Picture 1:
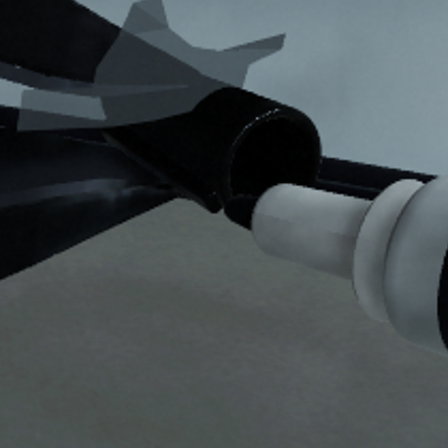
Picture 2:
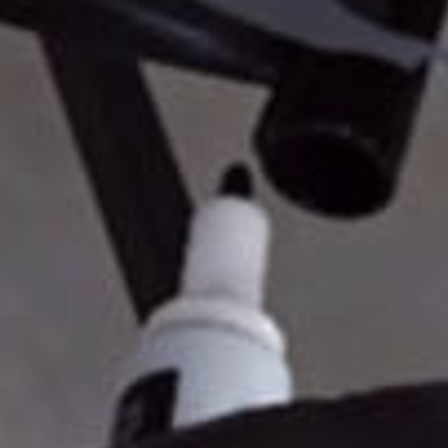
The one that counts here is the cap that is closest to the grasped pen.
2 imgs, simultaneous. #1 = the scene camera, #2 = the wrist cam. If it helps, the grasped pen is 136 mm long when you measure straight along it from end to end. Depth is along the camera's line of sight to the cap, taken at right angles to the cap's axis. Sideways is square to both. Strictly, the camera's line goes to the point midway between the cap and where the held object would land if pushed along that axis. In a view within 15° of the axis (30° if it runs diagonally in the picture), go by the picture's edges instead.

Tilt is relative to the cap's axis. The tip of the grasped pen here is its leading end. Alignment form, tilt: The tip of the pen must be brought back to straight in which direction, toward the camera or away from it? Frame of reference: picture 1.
The tip must be brought back 1.5° away from the camera.
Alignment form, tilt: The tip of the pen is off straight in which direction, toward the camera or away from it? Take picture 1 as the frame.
The tip is off straight by 1.5° toward the camera.
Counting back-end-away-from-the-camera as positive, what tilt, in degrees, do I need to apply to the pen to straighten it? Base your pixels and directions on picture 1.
-1.5 degrees
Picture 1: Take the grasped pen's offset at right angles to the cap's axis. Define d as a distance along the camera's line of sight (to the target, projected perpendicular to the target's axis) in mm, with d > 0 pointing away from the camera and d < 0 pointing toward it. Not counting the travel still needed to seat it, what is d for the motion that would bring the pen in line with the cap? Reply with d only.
5.5
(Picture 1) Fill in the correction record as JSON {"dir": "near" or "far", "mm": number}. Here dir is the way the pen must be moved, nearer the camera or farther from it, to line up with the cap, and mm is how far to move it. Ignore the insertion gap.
{"dir": "far", "mm": 5.5}
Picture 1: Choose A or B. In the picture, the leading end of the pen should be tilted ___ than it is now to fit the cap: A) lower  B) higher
B
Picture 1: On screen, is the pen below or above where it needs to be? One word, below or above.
below
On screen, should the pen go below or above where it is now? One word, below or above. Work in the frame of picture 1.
above
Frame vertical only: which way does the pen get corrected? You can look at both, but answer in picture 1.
Toward the top
